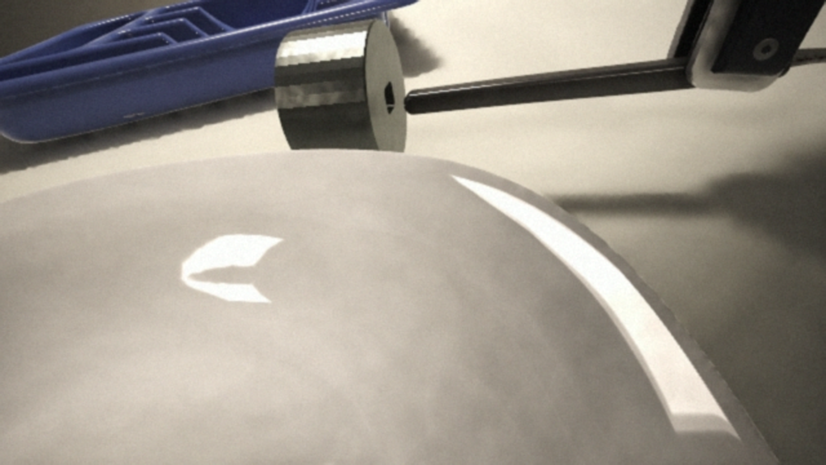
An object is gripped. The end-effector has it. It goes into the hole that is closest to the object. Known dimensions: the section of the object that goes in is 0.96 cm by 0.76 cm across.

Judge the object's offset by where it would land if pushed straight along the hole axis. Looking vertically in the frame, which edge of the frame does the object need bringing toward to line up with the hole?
The top edge

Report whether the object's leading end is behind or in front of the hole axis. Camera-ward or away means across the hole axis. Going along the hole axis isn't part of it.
In front

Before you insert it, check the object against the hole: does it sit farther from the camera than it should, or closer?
Closer

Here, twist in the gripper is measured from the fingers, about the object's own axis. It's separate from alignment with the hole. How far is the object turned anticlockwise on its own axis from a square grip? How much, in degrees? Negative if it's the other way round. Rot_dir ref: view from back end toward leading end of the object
-3.2

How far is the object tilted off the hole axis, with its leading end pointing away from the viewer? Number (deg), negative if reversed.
-0.5

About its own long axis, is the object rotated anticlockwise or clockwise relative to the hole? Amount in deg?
Clockwise, 5.9 deg

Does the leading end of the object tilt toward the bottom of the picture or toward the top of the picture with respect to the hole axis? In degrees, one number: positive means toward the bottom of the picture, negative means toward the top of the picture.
+0.5
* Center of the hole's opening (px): (389, 97)
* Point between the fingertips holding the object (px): (713, 76)
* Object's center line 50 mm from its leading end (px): (554, 87)
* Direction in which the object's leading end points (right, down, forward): [-0.97, 0.02, 0.23]
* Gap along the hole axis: 6.4 mm
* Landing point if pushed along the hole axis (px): (387, 104)
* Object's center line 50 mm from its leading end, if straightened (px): (554, 89)
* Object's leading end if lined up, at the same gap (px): (406, 96)
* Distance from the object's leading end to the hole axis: 4.1 mm
